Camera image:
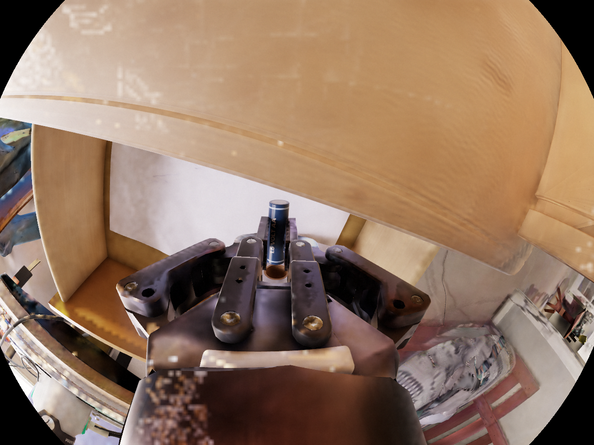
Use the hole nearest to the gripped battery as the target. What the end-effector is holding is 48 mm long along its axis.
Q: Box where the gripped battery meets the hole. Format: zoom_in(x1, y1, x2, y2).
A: zoom_in(220, 190, 340, 310)
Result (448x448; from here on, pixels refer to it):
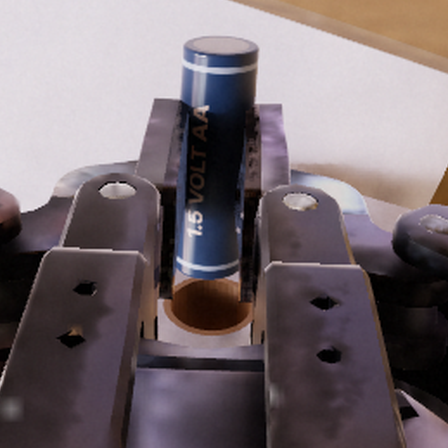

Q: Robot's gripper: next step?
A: Swing the gripped battery's tail end 3.7° toward the camera, pivoting on its leading end. Shift the gripped battery 0.0009 m right and 0.0019 m toward the camera. Then slide it straight in.

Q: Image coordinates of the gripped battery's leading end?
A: [206, 266]

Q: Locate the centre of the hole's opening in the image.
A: [210, 304]

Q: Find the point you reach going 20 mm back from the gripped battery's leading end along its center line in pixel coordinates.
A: [211, 180]

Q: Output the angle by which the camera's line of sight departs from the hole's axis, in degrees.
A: 52.3

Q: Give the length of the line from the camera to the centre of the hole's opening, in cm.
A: 17.6 cm

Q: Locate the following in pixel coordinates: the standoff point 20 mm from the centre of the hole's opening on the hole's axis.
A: [211, 224]

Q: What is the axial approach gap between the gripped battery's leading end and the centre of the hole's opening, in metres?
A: 0.0083

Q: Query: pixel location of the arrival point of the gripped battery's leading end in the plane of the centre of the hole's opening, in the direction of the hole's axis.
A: [206, 298]

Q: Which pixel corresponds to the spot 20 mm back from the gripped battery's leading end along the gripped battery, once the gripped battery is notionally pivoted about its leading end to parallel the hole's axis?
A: [208, 183]

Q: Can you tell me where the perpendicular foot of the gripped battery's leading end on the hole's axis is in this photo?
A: [211, 272]
